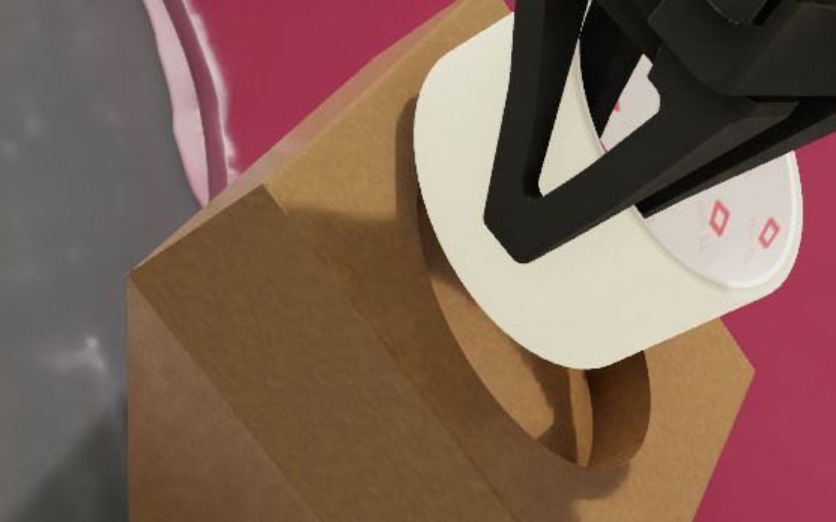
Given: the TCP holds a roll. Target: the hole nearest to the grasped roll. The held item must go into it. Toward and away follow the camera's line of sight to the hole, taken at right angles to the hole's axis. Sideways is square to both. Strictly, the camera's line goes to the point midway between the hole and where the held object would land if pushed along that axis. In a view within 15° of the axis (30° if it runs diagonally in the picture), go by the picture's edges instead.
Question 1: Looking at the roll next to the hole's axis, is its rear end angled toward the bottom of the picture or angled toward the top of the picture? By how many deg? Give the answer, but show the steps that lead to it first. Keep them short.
Leading end at [539, 205]
10 mm back along its center line: [570, 189]
If it were straight, that would be at [571, 185]
The difference has a component of 2.1 px toward the bottom of the picture
At about 4.18 px/mm, that's 2.1 / 4.18 = 0.5 mm
Its rear end leans asin(0.5 / 10) = 3° that way, so its leading end points toward the top of the picture
Final answer: Down, 3°
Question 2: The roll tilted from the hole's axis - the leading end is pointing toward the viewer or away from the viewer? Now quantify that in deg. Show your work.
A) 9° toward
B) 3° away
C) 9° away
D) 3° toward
Leading end at [539, 205]
10 mm back along its center line: [570, 189]
If it were straight, that would be at [571, 185]
The difference has a component of 2.8 px toward the viewer
At about 1.76 px/mm, that's 2.8 / 1.76 = 1.6 mm
Its rear end leans asin(1.6 / 10) = 9° that way, so its leading end points away from the viewer
Final answer: C
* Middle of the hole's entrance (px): [540, 301]
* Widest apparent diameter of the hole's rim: 367 px
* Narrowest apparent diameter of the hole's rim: 170 px
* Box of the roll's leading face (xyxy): [413, 43, 652, 368]
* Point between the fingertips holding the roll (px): [521, 241]
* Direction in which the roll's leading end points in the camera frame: [-0.72, 0.29, 0.62]
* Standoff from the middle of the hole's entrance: 9.4 mm
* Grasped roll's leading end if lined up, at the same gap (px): [570, 284]
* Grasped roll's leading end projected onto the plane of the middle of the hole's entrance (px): [510, 222]
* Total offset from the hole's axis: 21.6 mm
